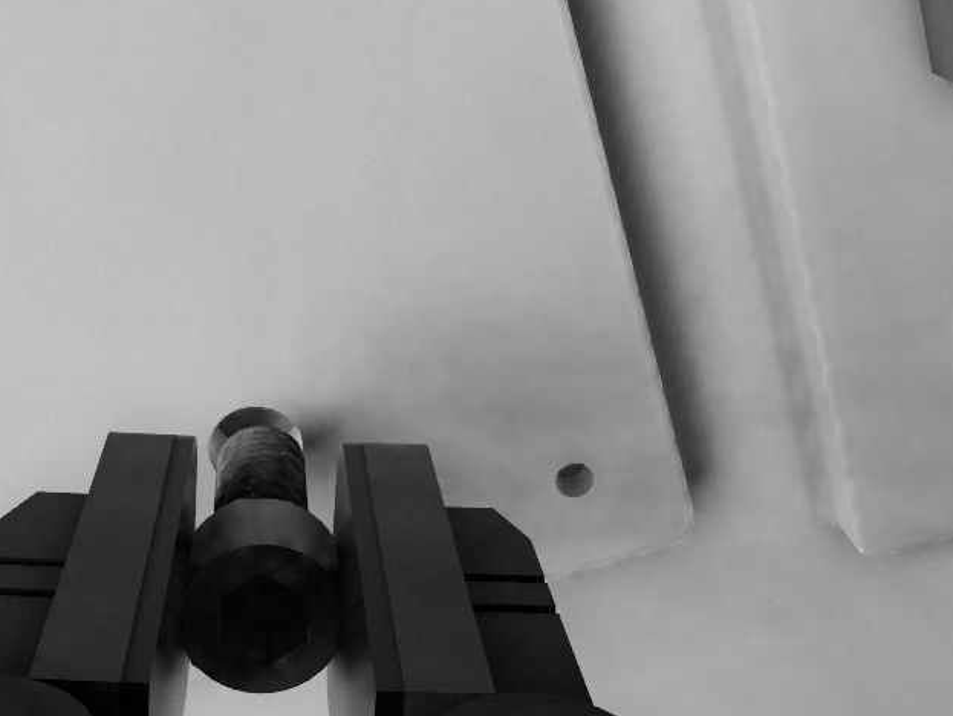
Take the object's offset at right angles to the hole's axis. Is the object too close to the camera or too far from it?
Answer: Too close

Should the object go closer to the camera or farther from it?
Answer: Farther

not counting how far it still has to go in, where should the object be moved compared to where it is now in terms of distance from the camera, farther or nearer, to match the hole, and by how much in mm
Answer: farther, 1.5 mm

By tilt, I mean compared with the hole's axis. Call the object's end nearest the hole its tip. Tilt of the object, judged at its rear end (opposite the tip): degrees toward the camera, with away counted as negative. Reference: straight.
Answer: 3°

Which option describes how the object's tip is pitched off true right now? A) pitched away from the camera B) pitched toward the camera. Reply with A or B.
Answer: A
